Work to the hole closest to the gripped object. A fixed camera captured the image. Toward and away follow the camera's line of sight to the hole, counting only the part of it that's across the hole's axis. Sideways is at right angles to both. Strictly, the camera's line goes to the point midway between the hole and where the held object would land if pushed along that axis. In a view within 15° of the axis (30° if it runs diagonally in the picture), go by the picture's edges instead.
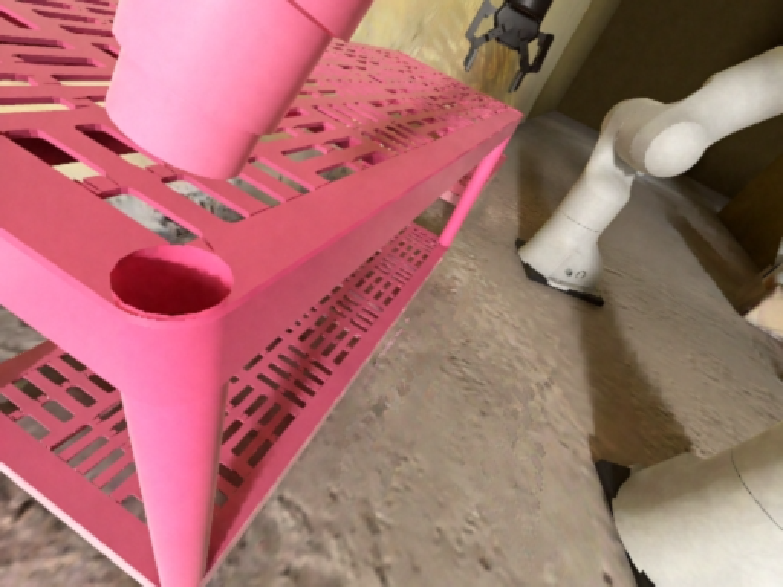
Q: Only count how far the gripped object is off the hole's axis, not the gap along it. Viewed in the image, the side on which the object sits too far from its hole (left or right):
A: Right
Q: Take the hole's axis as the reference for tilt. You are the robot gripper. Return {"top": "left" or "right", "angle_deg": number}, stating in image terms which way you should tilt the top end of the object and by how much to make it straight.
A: {"top": "left", "angle_deg": 19}
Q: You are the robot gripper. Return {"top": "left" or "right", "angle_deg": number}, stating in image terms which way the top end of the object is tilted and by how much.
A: {"top": "right", "angle_deg": 19}
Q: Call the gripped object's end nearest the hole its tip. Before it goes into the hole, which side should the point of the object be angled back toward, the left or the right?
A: It should be angled back toward the right.
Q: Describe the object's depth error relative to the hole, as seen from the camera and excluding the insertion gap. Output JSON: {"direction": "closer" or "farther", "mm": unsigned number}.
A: {"direction": "closer", "mm": 3}
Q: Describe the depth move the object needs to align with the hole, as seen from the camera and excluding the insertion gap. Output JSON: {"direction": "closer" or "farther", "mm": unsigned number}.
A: {"direction": "farther", "mm": 3}
